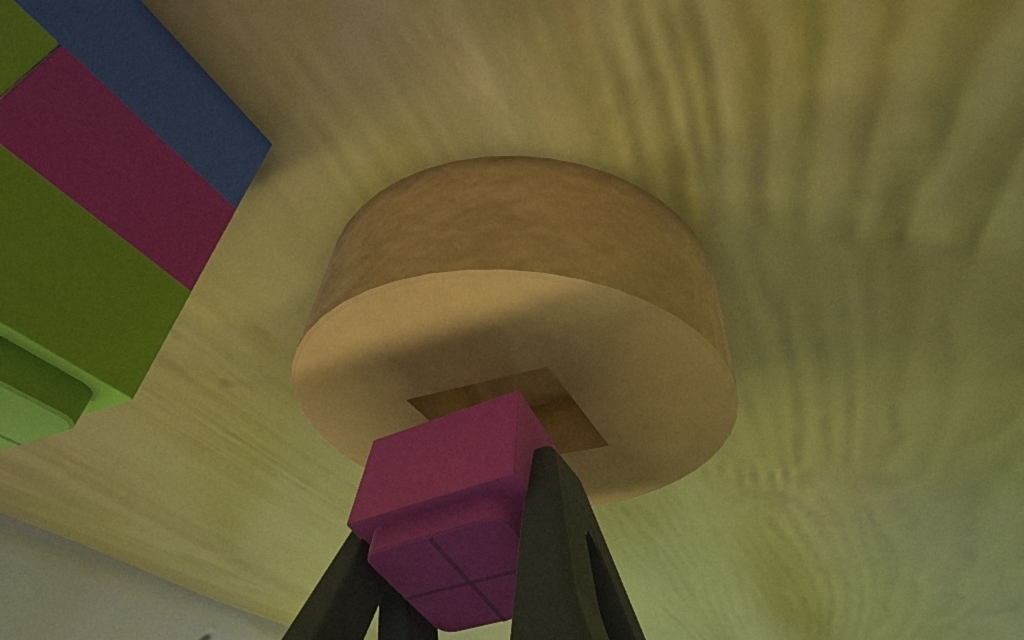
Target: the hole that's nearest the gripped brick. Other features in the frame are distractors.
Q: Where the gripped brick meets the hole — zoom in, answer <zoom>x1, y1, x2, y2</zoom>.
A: <zoom>210, 130, 720, 640</zoom>
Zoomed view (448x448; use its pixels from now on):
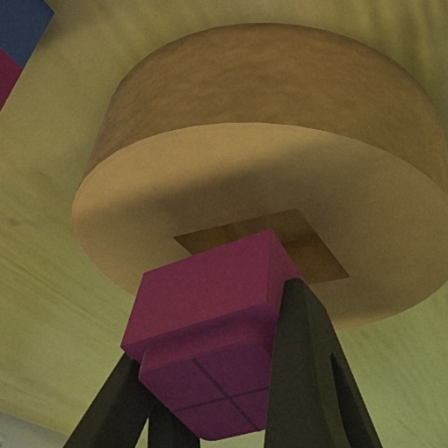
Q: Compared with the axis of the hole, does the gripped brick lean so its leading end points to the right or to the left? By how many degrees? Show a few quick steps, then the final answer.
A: Leading end at (239, 298)
20 mm back along its center line: (230, 377)
If it were straight, that would be at (229, 389)
The difference has a component of 0.2 px to the right
At about 5.01 px/mm, that's 0.2 / 5.01 = 0.0 mm
Its back end leans asin(0.0 / 20) = 0° that way
Final answer: 0°
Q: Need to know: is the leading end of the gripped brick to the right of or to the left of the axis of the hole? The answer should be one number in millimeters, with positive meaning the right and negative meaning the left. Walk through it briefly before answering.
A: Leading end at (239, 298), hole at (264, 257)
Gap along the axis ≈ 12.3 mm
Pushed straight in, it lands at (245, 251)
Its miss has a component of 19.9 px to the left
Scale that way ≈ 4.12 px/mm
Offset = 19.9 / 4.12 = 4.8 mm
Final answer: -4.8
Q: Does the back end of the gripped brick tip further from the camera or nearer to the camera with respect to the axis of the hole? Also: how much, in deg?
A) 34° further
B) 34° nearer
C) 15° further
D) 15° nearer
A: D
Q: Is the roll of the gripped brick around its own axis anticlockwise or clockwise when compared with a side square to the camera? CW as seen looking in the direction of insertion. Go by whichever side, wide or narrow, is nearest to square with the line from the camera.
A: Anticlockwise
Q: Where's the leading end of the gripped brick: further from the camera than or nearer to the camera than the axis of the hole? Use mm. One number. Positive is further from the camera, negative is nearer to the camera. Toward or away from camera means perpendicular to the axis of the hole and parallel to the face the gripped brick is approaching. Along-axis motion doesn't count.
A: -2.3
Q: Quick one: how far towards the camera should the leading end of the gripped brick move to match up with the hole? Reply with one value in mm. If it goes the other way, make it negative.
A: -2.3
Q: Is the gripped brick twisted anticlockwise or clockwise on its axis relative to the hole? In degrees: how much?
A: 0°
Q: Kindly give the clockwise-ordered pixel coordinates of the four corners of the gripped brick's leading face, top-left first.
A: (142, 273), (271, 228), (332, 322), (214, 355)
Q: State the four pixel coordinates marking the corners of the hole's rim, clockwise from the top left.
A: (171, 237), (296, 207), (350, 277), (239, 296)
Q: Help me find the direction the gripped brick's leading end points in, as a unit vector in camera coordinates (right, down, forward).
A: [0.05, -0.57, 0.82]
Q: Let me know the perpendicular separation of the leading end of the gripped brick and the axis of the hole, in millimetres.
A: 5.4
